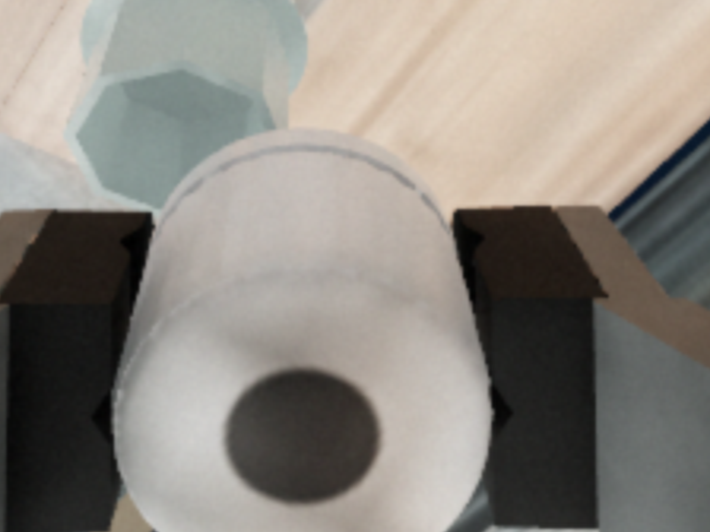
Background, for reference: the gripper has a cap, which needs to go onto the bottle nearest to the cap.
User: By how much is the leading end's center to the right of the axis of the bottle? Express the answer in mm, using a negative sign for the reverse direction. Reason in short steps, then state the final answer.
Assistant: Leading end at x=302, y=265, bottle at x=175, y=146
Gap along the axis ≈ 12.6 mm
Pushed straight on, it lands at x=304, y=160
Its miss has a component of 129.7 px to the right
Scale that way ≈ 8.47 px/mm
Offset = 129.7 / 8.47 = 15.3 mm
Final answer: 15.3

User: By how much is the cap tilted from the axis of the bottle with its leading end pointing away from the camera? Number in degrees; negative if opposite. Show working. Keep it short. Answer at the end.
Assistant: If it were straight, the cap would be seen about 56° from end-on
It's seen about 42° from end-on
Its tail end leans 56 - 42 = 14° nearer to the camera, so its leading end points further from the camera
Final answer: 14
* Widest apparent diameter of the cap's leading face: 306 px
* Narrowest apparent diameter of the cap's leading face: 271 px
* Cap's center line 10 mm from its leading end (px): x=302, y=353
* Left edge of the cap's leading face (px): x=150, y=251
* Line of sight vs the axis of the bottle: 50°
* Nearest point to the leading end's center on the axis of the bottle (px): x=154, y=250
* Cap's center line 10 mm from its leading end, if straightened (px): x=301, y=373
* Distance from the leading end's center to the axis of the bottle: 15.3 mm
